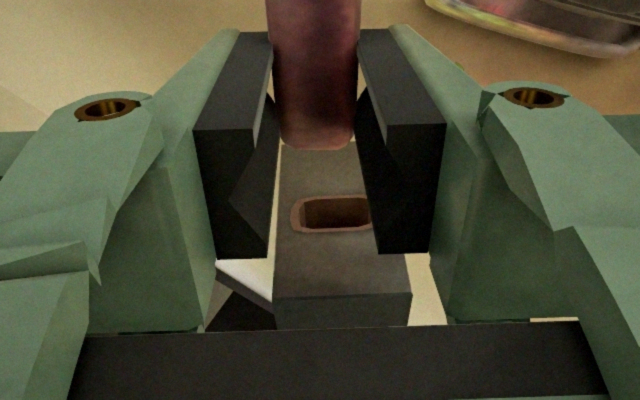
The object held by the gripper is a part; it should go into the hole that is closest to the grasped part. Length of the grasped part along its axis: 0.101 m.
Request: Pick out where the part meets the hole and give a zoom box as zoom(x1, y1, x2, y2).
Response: zoom(100, 10, 420, 330)
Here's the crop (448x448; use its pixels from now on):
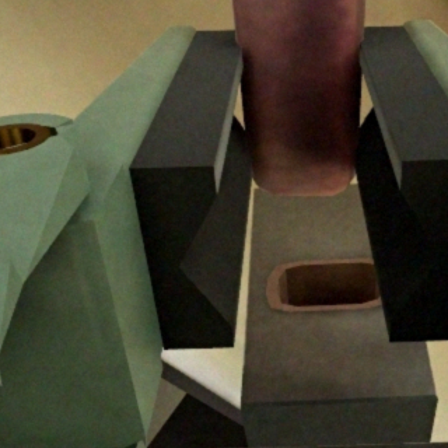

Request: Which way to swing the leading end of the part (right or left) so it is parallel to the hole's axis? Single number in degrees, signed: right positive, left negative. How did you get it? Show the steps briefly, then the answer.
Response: Leading end at (307, 187)
20 mm back along its center line: (303, 82)
If it were straight, that would be at (302, 82)
The difference has a component of 1.7 px right
At about 6.52 px/mm, that's 1.7 / 6.52 = 0.3 mm
Its tail end leans asin(0.3 / 20) = 1° that way, so its leading end points left
=> 1

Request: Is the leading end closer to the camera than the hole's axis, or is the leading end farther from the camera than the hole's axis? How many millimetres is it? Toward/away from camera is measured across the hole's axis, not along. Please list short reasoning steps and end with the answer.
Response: Leading end at (307, 187), hole at (330, 283)
Gap along the axis ≈ 24.0 mm
Pushed straight in, it lands at (311, 284)
Its miss has a component of 0.3 px farther from the camera
Scale that way ≈ 3.54 px/mm
Offset = 0.3 / 3.54 = 0.1 mm
=> Farther, 0.1 mm

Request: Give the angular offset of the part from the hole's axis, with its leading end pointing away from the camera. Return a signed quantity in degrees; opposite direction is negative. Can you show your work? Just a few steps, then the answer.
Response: Leading end at (307, 187)
20 mm back along its center line: (303, 82)
If it were straight, that would be at (302, 82)
The difference has a component of 0.4 px closer to the camera
At about 3.14 px/mm, that's 0.4 / 3.14 = 0.1 mm
Its tail end leans asin(0.1 / 20) = 0° that way
=> 0
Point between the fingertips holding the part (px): (301, 99)
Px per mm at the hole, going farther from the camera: 3.5
